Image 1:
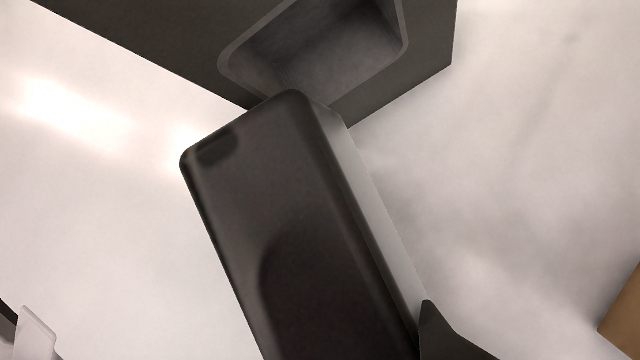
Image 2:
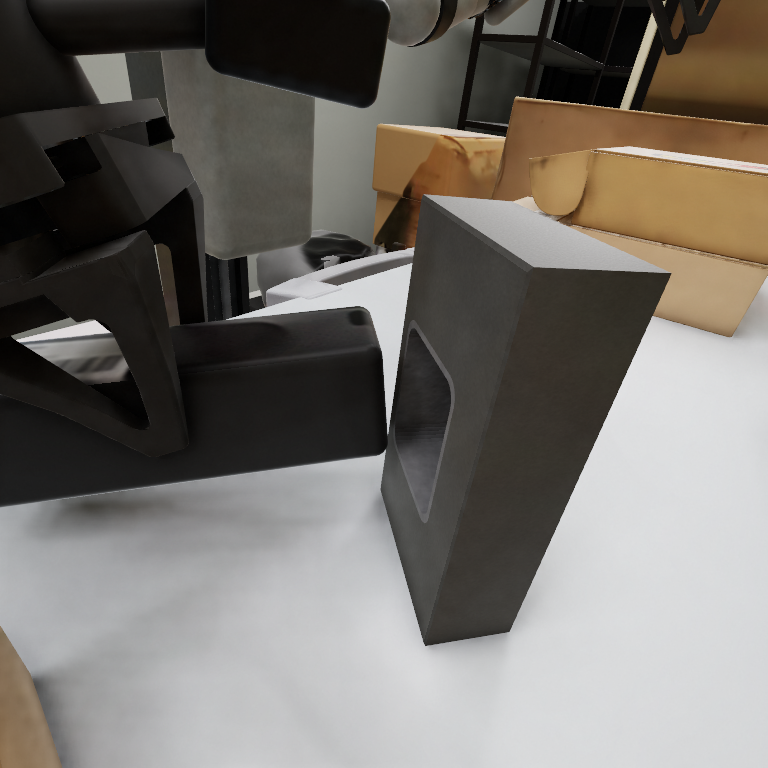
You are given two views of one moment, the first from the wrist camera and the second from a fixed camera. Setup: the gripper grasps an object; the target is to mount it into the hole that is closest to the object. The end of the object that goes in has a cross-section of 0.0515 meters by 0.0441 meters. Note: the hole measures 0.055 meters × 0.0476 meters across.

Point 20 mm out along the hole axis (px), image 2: (363, 421)
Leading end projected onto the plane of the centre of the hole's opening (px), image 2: (397, 377)
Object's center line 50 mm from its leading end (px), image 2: (256, 392)
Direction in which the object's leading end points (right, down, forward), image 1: [-0.43, -0.90, 0.07]
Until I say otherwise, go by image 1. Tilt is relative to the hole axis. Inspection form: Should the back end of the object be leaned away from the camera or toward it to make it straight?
The back end should be leaned 9.5° toward the camera.
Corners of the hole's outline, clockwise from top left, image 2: (411, 321), (454, 391), (424, 522), (393, 437)
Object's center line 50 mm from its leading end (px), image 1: (329, 262)
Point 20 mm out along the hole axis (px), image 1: (357, 107)
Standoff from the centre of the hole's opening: 7.9 mm
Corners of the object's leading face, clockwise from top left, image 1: (171, 154), (288, 79), (334, 109), (253, 156)
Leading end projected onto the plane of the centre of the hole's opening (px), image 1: (256, 109)
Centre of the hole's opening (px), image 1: (329, 56)
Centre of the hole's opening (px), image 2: (417, 419)
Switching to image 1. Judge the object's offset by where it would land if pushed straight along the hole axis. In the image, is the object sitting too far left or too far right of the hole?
Left
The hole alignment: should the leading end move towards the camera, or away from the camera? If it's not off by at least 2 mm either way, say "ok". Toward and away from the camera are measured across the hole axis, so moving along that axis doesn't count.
Towards
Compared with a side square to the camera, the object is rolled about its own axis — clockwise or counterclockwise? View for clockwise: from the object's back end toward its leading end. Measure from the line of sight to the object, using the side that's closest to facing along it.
Counterclockwise
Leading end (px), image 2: (379, 377)
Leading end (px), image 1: (265, 128)
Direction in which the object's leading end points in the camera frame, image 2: [0.99, -0.12, 0.10]
